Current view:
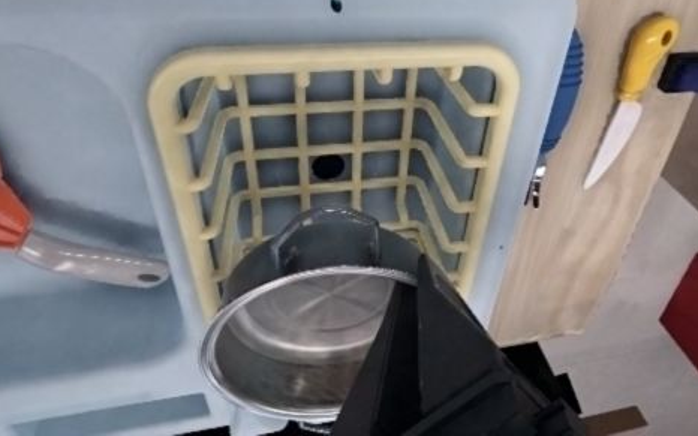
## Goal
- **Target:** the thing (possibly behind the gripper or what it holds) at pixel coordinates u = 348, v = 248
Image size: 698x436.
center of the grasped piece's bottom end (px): (332,290)
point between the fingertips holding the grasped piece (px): (423,271)
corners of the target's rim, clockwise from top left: (162,75), (513,63), (451,343), (231,379)
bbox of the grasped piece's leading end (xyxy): [229, 218, 428, 348]
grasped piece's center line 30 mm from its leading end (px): (335,353)
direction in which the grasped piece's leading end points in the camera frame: [-0.15, -0.55, 0.82]
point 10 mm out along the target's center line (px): (352,265)
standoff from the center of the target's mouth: 8.2 mm
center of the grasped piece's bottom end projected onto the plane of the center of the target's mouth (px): (330,276)

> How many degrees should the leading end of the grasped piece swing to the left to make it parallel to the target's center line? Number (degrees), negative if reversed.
4

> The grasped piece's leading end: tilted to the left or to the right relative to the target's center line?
right

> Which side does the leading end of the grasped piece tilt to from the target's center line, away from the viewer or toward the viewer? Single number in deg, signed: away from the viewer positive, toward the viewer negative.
0

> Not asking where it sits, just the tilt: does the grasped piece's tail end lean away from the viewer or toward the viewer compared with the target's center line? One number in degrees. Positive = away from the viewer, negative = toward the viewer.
0

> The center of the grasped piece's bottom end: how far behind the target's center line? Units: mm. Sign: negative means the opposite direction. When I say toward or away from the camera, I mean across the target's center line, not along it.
15.9
